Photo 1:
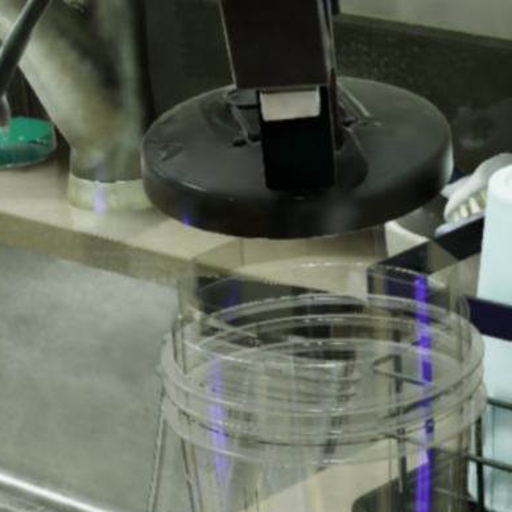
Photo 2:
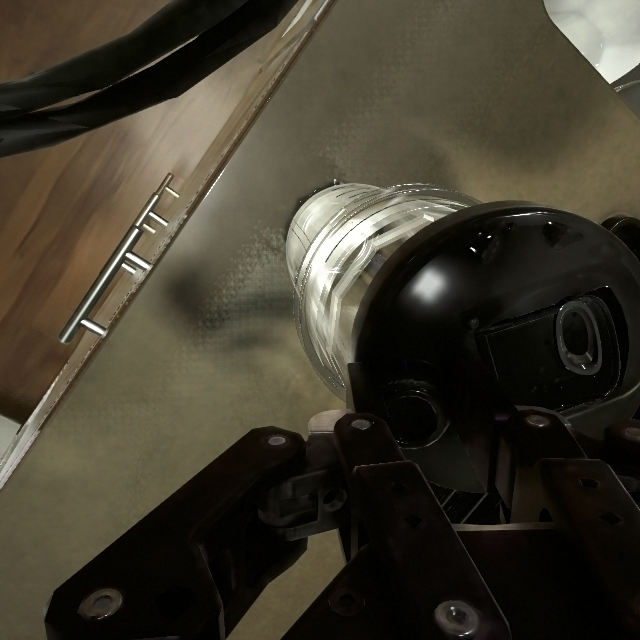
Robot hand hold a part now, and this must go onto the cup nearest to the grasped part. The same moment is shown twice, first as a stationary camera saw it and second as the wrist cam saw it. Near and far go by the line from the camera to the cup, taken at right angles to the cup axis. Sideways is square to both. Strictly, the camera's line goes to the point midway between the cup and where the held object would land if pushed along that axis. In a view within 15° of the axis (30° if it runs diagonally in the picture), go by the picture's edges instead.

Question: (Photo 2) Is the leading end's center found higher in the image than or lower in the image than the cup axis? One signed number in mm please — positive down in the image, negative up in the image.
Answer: -7.3
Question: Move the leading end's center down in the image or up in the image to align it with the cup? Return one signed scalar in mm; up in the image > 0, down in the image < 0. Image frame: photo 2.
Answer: -7.3
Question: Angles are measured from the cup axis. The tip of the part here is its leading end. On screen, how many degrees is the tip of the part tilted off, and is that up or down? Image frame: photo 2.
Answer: 4.8°, up
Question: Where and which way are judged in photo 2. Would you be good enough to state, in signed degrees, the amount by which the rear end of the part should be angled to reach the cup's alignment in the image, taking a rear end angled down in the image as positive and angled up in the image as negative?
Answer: -4.8°
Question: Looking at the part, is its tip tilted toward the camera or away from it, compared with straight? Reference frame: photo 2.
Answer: away
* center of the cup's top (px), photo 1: (317, 270)
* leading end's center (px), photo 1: (296, 172)
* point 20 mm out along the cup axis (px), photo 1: (314, 210)
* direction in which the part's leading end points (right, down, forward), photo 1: [0.09, 0.90, 0.43]
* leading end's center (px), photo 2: (495, 348)
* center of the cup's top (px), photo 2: (443, 332)
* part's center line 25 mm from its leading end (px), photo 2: (526, 381)
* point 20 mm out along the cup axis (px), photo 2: (465, 352)
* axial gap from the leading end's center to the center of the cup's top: 31.3 mm
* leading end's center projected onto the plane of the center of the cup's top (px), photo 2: (456, 318)
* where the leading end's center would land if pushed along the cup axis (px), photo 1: (301, 266)
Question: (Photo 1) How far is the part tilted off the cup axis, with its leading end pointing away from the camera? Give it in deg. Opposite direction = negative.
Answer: 7.1
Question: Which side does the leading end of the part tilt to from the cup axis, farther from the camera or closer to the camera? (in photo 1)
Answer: farther
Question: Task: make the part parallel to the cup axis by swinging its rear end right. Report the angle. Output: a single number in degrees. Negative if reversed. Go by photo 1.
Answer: 0.3
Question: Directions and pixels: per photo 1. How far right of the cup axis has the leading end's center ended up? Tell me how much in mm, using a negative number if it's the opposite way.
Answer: -5.0
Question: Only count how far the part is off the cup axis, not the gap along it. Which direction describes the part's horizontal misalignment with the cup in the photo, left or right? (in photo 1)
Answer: Left
